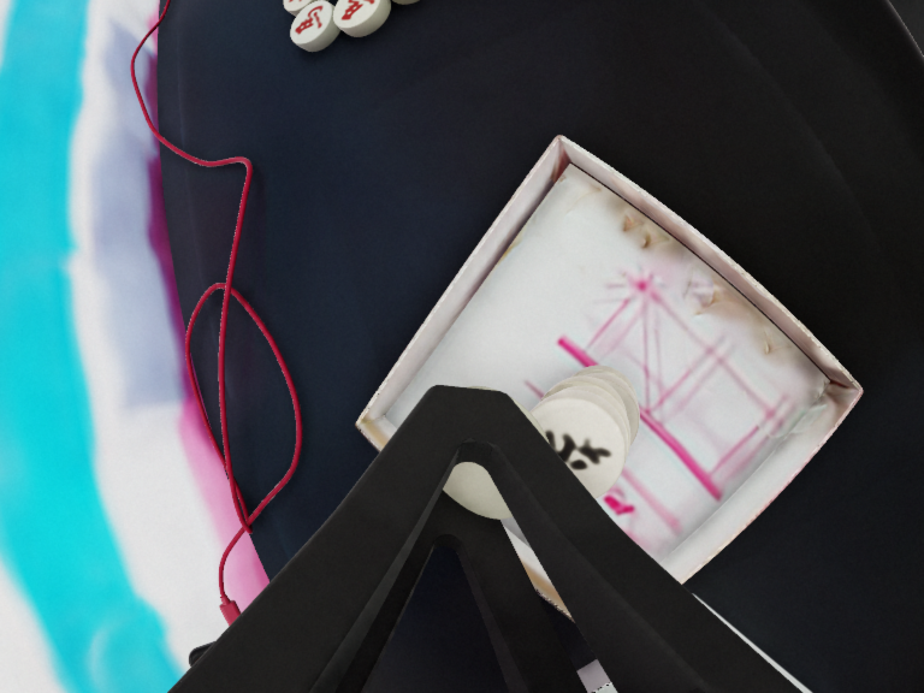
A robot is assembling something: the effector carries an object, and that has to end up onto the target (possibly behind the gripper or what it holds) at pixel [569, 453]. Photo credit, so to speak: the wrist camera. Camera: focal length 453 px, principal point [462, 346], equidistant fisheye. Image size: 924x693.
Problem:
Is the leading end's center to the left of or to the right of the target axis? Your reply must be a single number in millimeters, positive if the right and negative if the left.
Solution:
-13.2
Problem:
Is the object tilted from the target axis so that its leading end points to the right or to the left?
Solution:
right
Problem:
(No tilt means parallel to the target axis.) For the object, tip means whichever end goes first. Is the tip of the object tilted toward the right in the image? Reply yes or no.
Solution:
yes
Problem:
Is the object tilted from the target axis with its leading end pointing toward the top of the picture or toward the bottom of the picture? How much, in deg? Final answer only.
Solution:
up, 20°
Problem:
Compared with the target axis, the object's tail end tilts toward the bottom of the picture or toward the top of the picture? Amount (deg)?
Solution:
down, 20°
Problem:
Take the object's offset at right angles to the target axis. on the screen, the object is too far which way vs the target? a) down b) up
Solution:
b
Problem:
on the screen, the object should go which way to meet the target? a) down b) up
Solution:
a
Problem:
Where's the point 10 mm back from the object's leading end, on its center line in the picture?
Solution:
[469, 468]
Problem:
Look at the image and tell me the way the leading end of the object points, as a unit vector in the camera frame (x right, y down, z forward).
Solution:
[0.60, -0.42, 0.68]
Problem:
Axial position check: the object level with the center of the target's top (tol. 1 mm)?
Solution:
no
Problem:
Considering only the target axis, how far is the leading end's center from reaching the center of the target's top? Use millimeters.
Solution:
13.2 mm
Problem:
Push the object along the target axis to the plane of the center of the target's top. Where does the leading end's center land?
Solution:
[514, 423]
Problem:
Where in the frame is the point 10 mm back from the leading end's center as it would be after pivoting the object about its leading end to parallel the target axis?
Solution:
[481, 454]
